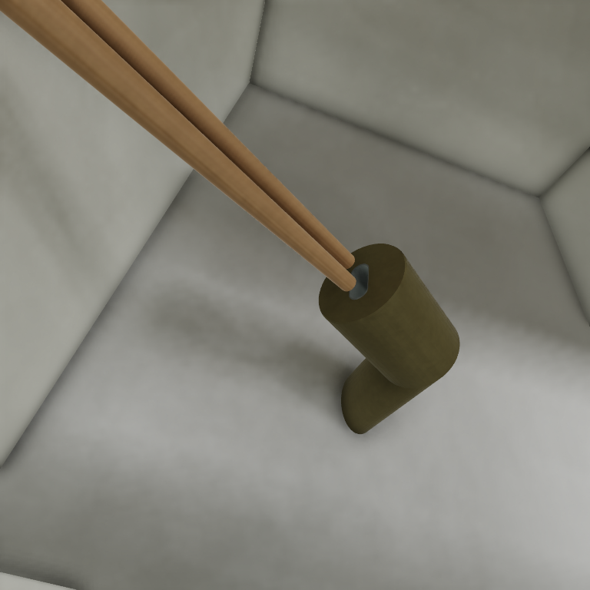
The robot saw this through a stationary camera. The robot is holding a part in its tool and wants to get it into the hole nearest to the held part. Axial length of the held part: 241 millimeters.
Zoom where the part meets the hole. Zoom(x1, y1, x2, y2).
zoom(240, 120, 480, 360)
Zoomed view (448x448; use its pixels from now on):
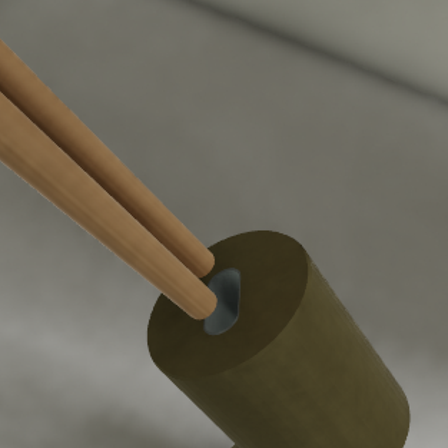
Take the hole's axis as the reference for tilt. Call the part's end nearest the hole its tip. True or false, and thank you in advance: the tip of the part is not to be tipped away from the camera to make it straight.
True
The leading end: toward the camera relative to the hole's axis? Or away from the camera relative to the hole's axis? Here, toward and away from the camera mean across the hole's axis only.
Toward
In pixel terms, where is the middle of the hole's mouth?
[222, 300]
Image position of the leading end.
[205, 287]
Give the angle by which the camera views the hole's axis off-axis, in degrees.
52
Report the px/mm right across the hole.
6.1
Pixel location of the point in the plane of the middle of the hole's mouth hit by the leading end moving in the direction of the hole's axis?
[233, 321]
